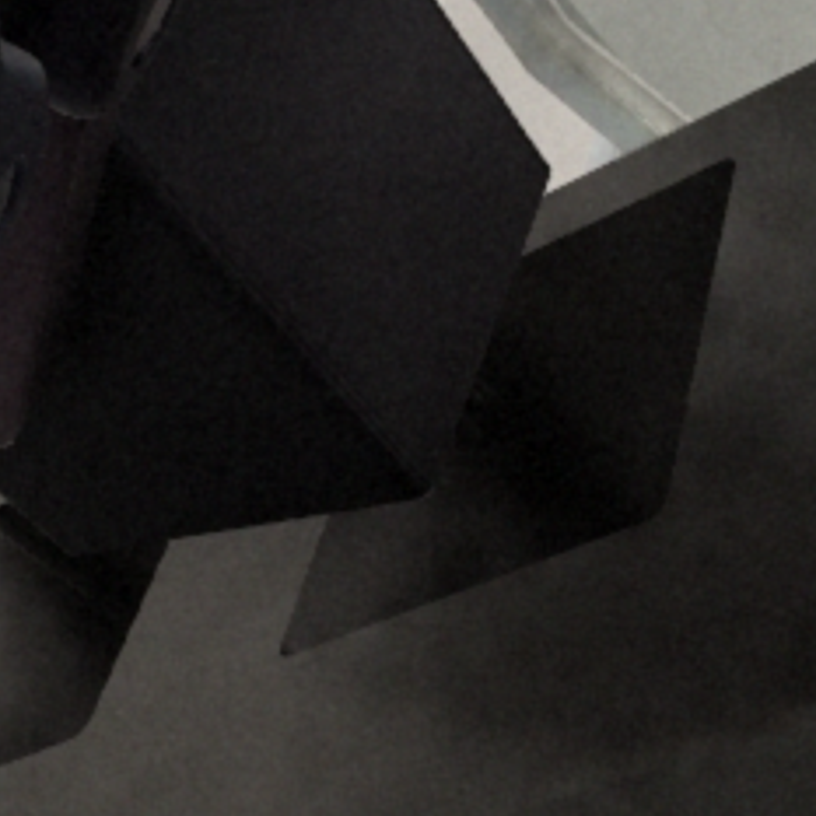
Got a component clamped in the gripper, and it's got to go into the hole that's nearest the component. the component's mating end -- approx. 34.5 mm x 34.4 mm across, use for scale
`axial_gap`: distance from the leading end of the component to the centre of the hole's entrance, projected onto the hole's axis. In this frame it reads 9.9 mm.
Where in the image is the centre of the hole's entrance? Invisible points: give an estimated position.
x=514, y=398
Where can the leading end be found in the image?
x=323, y=360
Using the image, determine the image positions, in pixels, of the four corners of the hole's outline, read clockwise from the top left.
x=403, y=312, x=738, y=152, x=664, y=514, x=273, y=662
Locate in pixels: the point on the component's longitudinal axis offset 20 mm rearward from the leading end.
x=164, y=180
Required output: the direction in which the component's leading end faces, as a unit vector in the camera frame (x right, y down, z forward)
[0.40, 0.68, 0.62]
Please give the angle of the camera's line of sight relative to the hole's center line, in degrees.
62 degrees
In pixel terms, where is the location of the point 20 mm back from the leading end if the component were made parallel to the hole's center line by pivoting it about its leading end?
x=128, y=192
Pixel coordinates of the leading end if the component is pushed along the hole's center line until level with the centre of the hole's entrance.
x=410, y=435
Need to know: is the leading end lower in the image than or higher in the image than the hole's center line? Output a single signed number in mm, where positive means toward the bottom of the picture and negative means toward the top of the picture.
8
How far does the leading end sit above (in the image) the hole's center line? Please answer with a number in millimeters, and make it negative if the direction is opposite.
-8
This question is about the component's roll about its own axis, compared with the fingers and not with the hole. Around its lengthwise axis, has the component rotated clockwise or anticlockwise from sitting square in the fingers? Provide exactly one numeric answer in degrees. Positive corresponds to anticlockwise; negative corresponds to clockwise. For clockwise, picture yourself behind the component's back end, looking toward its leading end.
1
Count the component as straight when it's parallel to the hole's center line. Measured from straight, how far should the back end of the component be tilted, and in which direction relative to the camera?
8°, away from the camera
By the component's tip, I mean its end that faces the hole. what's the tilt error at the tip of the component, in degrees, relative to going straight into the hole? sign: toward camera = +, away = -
-8°
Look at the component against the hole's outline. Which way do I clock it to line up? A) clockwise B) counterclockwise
B
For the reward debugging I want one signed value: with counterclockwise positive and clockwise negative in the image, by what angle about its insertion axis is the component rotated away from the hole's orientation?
-4°
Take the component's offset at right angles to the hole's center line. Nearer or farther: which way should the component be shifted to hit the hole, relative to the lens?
Nearer
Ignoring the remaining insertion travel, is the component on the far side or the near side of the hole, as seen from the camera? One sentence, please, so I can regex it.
It is on the far side.
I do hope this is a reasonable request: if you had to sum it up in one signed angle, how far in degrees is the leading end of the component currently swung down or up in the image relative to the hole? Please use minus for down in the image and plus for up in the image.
-7°
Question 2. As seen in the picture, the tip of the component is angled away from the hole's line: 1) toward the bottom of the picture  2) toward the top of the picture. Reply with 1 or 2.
1
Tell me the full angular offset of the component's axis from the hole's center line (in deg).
11 degrees
